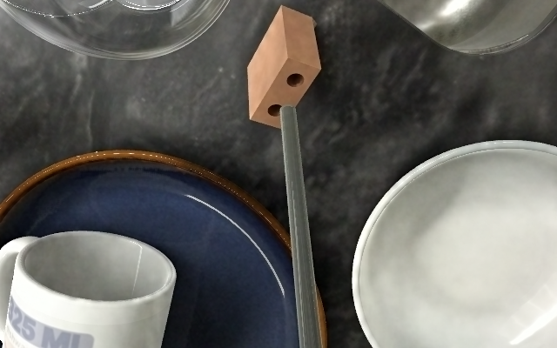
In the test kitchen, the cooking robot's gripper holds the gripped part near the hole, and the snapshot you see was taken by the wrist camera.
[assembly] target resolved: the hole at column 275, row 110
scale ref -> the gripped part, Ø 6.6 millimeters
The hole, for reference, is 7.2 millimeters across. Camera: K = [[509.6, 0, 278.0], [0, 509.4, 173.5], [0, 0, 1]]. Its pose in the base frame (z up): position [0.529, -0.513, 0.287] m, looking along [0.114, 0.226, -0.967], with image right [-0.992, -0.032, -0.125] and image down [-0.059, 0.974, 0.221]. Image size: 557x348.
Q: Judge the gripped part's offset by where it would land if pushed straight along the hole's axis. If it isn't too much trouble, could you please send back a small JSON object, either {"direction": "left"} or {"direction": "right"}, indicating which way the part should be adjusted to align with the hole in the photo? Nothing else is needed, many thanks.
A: {"direction": "left"}

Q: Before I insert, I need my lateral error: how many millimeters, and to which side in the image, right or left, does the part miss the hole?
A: 5.1 mm, right

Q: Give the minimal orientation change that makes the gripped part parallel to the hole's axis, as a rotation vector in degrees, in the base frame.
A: [0, 0, 0]

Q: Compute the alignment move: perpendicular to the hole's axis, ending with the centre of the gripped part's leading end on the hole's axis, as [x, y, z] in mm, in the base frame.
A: [4.8, 6.7, -4.2]

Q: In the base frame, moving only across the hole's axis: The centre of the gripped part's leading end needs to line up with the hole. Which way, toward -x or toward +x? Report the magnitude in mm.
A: 4.8 mm +x

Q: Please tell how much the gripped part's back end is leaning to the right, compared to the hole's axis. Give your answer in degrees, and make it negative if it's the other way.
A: -0.5

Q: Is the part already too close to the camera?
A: Yes

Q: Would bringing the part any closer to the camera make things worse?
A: Yes

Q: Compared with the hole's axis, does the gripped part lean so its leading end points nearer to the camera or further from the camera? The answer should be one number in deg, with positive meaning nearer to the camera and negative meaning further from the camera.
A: 0.3

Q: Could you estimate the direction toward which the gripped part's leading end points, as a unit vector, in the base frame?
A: [0.17, -0.61, -0.77]
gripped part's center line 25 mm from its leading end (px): (292, 155)
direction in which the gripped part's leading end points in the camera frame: [-0.06, -0.78, 0.63]
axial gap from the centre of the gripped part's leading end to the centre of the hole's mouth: 8.6 mm
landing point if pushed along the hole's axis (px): (286, 96)
